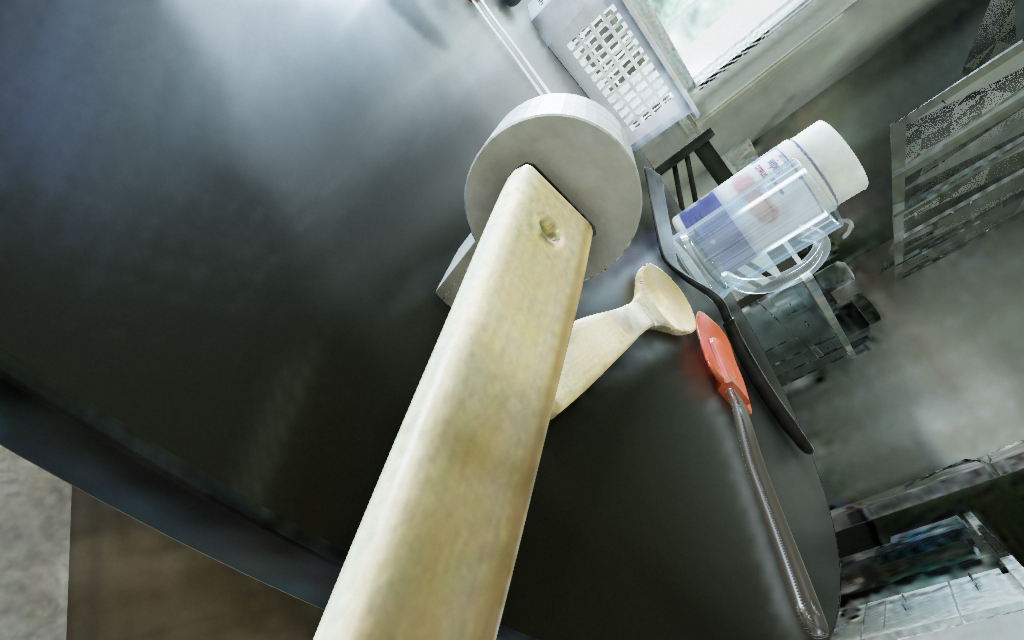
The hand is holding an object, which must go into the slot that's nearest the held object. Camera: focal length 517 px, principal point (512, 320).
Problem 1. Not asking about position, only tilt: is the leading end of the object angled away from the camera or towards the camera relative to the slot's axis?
Towards
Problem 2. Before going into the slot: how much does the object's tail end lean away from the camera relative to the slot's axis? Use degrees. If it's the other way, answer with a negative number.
17
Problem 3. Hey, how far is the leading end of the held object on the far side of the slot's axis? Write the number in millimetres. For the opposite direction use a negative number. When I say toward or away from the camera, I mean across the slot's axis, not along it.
-4.0
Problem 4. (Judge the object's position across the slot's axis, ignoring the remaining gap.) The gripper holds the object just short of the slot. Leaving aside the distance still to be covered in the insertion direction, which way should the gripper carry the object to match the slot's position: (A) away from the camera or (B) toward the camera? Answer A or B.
A
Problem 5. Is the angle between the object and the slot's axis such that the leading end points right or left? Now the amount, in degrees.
Right, 5°
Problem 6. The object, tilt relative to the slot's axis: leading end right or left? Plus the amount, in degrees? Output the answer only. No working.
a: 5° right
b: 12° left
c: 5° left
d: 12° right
a
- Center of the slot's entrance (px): (551, 208)
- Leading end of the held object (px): (553, 199)
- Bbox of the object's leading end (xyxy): [512, 161, 592, 233]
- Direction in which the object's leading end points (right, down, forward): [0.25, -0.72, 0.65]
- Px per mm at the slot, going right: 3.8
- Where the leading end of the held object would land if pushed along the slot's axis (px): (554, 193)
